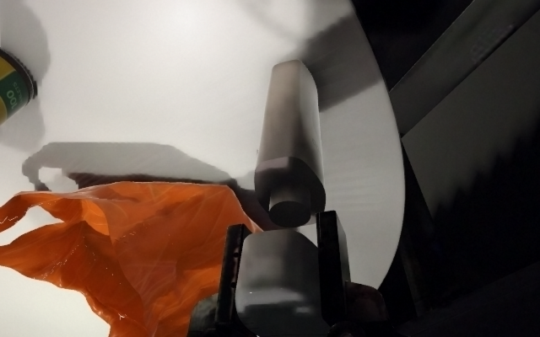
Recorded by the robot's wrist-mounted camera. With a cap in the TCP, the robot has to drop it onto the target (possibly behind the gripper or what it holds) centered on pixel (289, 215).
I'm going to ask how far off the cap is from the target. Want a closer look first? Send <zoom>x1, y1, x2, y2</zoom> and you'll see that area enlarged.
<zoom>180, 137, 380, 337</zoom>
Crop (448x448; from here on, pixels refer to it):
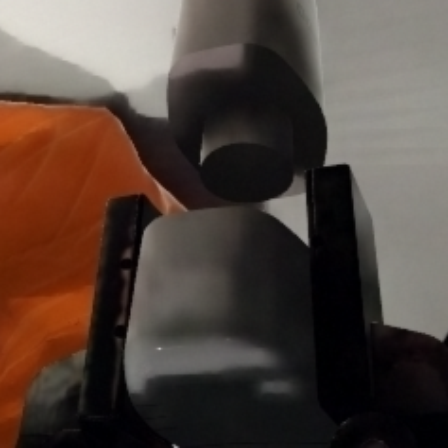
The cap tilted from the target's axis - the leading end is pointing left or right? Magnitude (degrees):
0°
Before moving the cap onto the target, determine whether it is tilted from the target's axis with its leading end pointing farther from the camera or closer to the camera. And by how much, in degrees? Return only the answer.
1° closer
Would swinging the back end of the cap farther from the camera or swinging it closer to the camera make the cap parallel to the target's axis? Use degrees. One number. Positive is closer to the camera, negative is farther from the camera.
1
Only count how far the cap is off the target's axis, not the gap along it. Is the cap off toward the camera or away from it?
away
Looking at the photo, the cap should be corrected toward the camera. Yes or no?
Yes
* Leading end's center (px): (241, 288)
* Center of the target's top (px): (246, 175)
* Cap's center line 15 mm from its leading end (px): (236, 375)
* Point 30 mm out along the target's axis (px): (238, 320)
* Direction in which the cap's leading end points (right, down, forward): [0.09, -0.68, 0.73]
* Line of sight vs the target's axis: 50°
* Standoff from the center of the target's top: 23.3 mm
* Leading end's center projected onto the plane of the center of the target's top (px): (246, 180)
